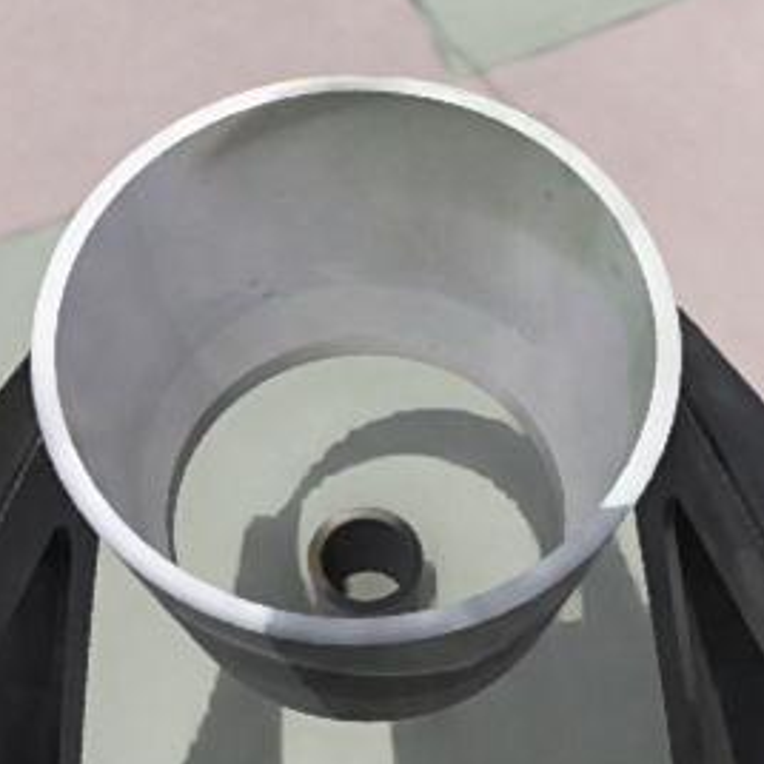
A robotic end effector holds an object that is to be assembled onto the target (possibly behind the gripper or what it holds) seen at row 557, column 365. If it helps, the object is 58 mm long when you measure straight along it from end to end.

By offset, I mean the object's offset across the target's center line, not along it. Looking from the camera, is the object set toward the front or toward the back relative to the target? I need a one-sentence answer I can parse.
It is set toward the front.

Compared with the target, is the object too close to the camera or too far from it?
Too close

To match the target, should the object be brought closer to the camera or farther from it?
Farther
